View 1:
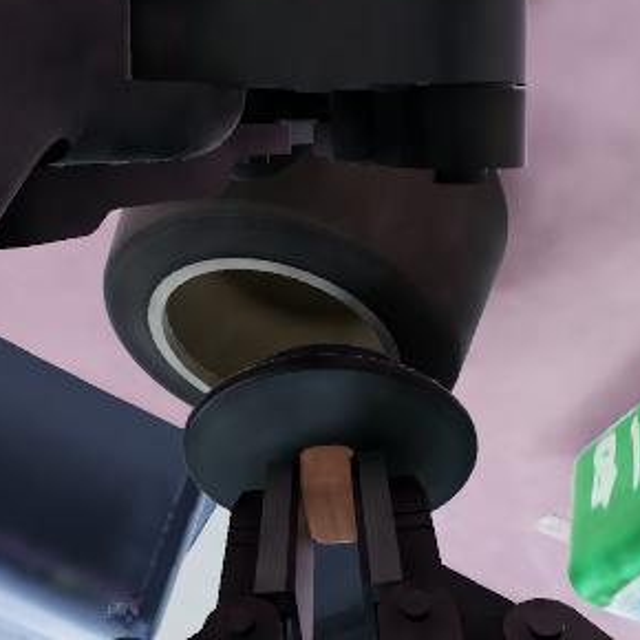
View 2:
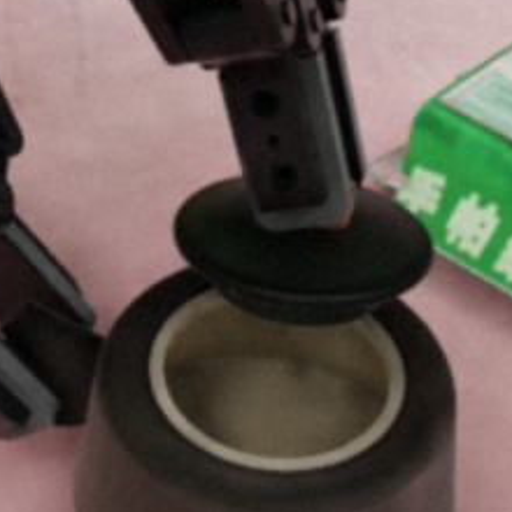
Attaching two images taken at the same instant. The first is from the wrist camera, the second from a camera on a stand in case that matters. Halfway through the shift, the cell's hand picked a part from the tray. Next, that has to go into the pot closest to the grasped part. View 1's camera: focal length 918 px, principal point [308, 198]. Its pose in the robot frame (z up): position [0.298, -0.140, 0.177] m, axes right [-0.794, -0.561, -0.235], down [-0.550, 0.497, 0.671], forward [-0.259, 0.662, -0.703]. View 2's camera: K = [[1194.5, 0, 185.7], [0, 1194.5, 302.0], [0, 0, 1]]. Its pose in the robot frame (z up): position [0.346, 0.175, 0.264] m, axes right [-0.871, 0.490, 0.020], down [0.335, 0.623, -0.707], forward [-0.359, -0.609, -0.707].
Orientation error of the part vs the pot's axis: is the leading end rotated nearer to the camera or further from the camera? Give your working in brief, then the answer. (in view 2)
Leading end at [297, 278]
10 mm back along its center line: [301, 241]
If it were straight, that would be at [300, 247]
The difference has a component of 6.4 px further from the camera
At about 2.87 px/mm, that's 6.4 / 2.87 = 2.2 mm
Its tail end leans asin(2.2 / 10) = 13° that way, so its leading end points nearer to the camera
=> Nearer

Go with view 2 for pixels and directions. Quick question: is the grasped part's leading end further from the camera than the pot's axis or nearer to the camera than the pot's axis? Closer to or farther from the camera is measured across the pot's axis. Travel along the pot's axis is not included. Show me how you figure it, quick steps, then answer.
View 2: leading end at [297, 278], pot at [276, 367]
View 1: leading end at [329, 406], pot at [272, 349]
Let g be the gap along the axis, d the offset away from view 2's camera, and s the offset to the right in view 2
s ≈ 2.4 mm
In view 2 it looks 21.6 mm out along the axis: 0.67 g + 0.74 d = 21.6
In view 1 it looks 7.7 mm out along the axis: 0.82 g - 0.29 d + 0.5 s = 7.7
Solving: g = 13.8 mm, d = 16.7 mm
=> Further

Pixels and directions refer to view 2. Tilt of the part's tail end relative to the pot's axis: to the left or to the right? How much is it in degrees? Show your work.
Leading end at [297, 278]
10 mm back along its center line: [301, 241]
If it were straight, that would be at [300, 247]
The difference has a component of 0.5 px to the right
At about 4.31 px/mm, that's 0.5 / 4.31 = 0.1 mm
Its tail end leans asin(0.1 / 10) = 1° that way, so its leading end points to the left
=> Right, 1°
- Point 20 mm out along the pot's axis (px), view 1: [247, 421]
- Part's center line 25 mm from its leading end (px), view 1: [329, 511]
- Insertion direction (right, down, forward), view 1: [0.23, -0.67, 0.70]
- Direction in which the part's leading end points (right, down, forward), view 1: [0.02, -0.65, 0.76]
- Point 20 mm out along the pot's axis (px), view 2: [283, 308]
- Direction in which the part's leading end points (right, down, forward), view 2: [-0.06, 0.84, 0.54]
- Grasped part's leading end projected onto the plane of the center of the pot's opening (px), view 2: [292, 318]
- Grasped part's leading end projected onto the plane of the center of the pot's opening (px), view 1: [343, 355]

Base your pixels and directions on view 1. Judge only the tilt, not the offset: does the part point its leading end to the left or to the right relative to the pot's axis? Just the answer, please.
Left

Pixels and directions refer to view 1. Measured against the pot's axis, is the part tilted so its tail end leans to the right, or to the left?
Right
